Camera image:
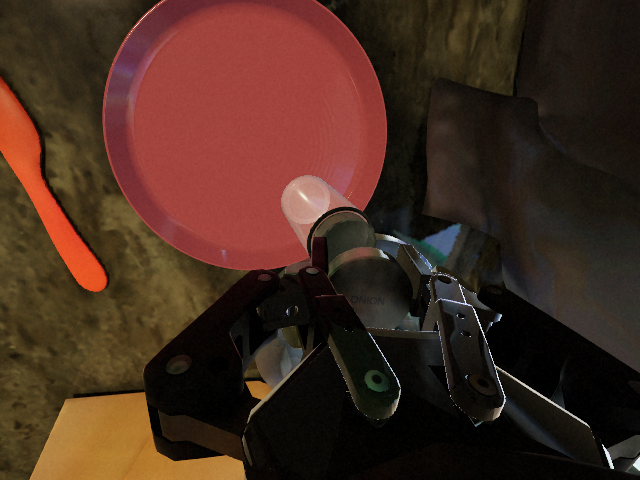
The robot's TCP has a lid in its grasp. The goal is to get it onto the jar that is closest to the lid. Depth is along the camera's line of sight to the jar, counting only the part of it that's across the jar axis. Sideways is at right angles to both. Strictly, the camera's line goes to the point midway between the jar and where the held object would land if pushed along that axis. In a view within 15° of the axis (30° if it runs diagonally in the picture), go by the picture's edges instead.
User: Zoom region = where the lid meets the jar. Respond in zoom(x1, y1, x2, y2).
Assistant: zoom(260, 150, 440, 330)
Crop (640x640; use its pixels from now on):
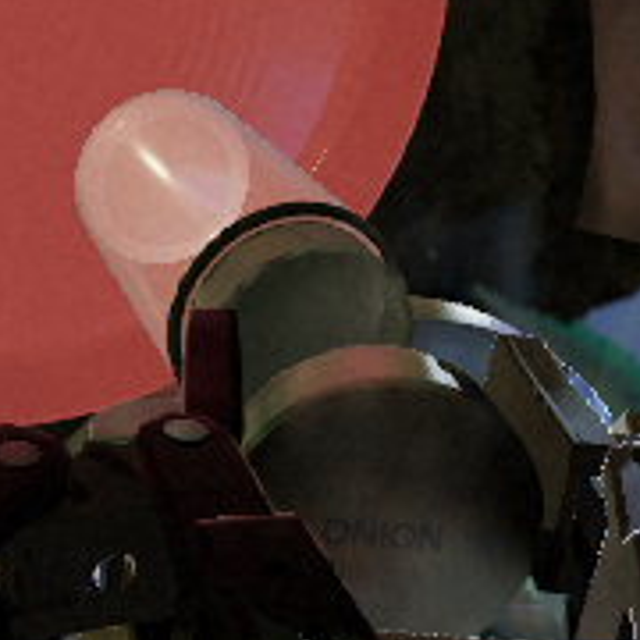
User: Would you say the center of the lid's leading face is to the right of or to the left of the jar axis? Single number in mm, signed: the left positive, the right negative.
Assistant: 7.2
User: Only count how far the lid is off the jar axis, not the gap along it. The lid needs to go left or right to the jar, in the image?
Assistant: Right
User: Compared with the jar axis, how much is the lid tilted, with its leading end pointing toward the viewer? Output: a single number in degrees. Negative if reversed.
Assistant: -16
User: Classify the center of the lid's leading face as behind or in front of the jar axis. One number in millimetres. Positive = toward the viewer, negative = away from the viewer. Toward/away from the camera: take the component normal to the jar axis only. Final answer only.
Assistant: -3.5
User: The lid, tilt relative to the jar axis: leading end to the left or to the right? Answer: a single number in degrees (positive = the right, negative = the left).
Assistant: 8
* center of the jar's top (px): (311, 347)
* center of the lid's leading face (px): (366, 488)
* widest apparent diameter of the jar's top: 227 px
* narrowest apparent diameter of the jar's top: 183 px
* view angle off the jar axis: 36 degrees
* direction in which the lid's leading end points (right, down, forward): [-0.03, -0.31, 0.95]
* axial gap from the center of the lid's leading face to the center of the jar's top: 29.6 mm
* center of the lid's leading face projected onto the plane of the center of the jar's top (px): (288, 389)
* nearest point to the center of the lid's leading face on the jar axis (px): (393, 441)
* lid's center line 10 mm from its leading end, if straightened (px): (398, 529)
